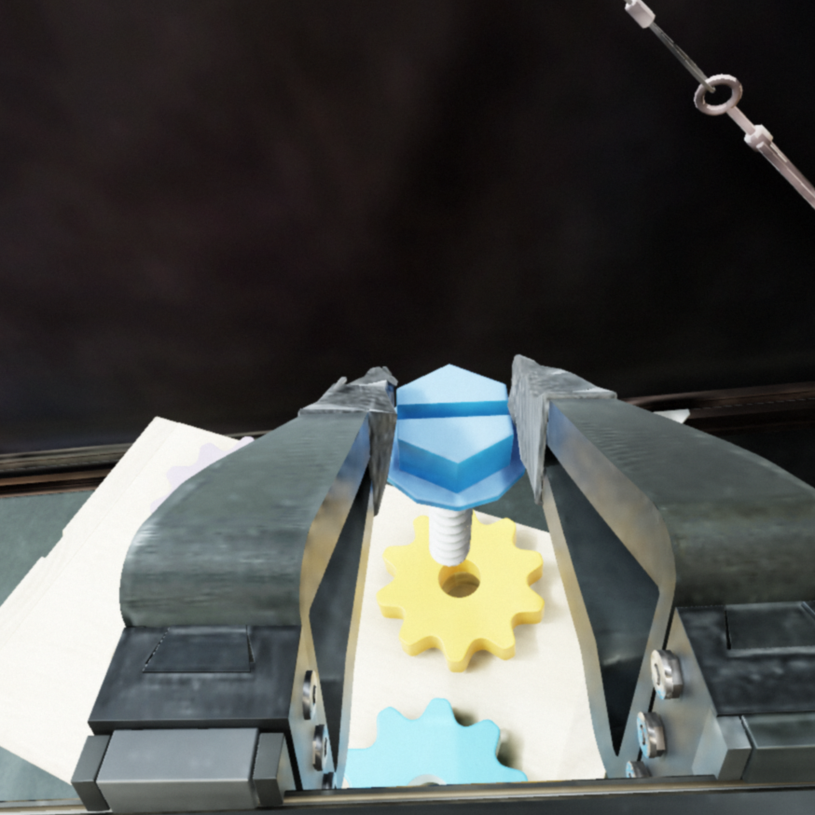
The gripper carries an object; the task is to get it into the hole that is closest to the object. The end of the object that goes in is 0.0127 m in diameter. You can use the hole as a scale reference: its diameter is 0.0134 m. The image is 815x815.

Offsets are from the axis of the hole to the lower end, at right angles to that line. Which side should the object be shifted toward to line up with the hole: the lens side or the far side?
the far side
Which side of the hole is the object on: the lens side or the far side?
the lens side
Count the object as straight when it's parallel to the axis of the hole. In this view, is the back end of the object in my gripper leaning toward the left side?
No
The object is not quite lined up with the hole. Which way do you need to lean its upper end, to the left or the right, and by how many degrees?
To the left, 5°
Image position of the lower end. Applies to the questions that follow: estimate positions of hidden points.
[449, 548]
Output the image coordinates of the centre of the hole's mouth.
[459, 577]
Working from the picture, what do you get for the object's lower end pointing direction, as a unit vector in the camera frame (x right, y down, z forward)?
[0.02, 0.65, 0.76]
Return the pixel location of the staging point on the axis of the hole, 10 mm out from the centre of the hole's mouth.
[457, 562]
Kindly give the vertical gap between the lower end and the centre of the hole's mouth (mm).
33.3 mm
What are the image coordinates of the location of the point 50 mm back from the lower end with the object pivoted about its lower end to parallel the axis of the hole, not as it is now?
[431, 436]
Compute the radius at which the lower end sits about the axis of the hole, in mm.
8.0 mm
